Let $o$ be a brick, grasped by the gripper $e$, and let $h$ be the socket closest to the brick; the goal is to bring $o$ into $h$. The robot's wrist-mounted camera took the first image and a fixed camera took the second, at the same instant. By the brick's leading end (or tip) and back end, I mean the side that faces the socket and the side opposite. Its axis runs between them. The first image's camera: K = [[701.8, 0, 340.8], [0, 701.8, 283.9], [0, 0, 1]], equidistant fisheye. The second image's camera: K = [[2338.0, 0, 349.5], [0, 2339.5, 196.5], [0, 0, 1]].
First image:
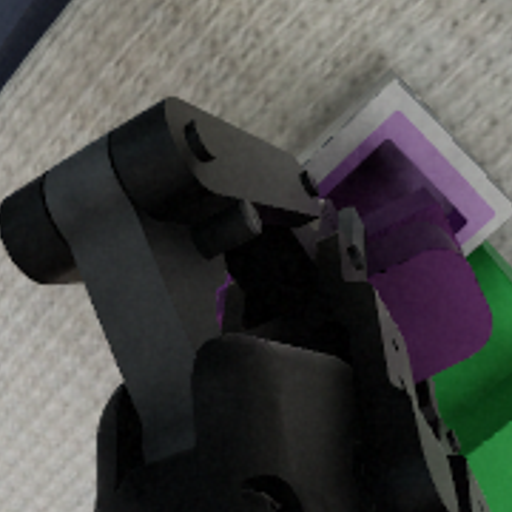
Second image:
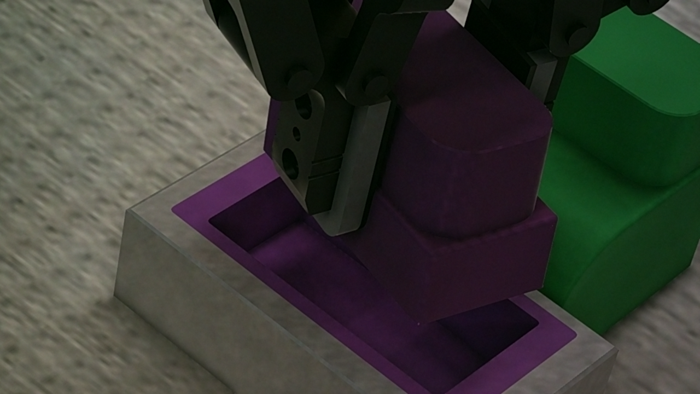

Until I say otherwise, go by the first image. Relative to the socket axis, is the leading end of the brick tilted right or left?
left
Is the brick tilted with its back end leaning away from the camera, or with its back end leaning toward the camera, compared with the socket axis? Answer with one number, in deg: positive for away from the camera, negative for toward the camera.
-2
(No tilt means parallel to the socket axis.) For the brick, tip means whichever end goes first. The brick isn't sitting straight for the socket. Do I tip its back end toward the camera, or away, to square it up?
Away
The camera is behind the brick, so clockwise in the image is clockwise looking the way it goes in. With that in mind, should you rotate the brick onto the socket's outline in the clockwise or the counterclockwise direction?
Rotate it in the counterclockwise direction.
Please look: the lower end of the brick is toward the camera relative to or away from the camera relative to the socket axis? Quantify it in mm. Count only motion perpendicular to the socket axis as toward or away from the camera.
away, 2.7 mm
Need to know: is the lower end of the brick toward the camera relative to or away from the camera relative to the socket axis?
away
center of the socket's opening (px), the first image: (345, 257)
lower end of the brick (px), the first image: (345, 287)
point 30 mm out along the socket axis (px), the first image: (345, 298)
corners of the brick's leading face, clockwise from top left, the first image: (216, 292), (425, 184), (472, 282), (272, 381)
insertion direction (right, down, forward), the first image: [0.01, -0.38, 0.93]
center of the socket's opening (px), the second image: (372, 271)
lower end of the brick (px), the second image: (399, 216)
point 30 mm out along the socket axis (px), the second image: (398, 166)
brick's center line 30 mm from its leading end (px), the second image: (420, 98)
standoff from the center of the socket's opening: 16.3 mm
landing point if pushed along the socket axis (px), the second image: (385, 272)
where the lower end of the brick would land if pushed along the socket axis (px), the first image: (346, 266)
